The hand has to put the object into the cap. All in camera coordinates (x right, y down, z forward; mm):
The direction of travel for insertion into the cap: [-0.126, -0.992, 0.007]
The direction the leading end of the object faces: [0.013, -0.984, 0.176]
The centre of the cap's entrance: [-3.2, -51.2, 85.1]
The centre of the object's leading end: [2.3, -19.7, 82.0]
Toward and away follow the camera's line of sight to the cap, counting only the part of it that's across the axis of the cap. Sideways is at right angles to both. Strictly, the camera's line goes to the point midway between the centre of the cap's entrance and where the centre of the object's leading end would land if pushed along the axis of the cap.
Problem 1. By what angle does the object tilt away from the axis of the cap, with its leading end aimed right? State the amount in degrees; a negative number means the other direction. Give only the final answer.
+7
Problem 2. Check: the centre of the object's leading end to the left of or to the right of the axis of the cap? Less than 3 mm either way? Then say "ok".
ok
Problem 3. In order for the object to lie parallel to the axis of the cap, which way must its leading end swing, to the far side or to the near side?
near side
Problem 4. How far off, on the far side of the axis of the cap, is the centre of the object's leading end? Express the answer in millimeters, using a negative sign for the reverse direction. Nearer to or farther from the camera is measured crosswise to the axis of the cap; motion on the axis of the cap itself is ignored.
-3
